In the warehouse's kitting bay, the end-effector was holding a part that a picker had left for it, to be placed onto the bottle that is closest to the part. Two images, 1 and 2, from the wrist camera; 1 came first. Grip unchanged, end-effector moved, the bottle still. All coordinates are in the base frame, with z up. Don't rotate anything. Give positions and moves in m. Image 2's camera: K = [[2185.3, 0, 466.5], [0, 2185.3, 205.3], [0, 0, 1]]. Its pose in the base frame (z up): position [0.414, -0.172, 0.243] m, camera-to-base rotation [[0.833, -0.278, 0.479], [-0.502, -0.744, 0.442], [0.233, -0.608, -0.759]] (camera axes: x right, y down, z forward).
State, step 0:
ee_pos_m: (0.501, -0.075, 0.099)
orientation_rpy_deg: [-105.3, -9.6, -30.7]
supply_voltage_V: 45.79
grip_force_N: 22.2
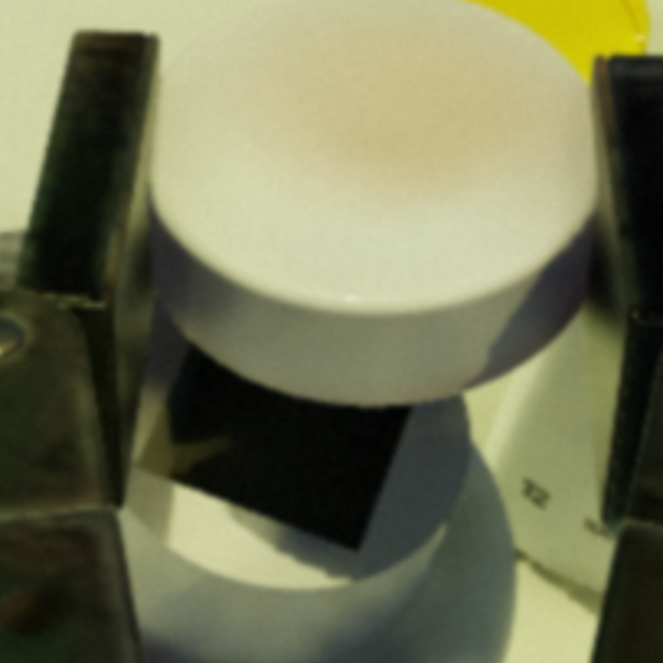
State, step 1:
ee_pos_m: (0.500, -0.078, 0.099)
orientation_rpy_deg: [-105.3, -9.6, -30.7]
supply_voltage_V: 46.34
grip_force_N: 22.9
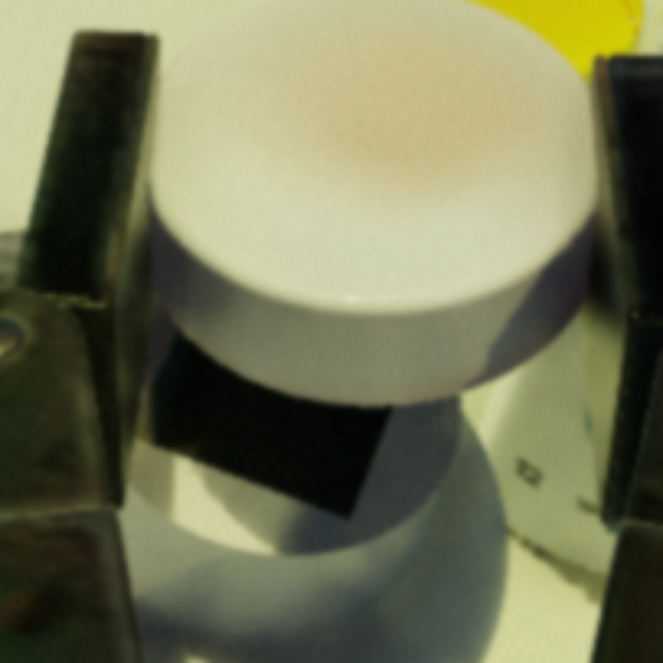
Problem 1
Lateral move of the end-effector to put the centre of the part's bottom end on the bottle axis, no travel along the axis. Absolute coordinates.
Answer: (0.492, -0.080, 0.099)
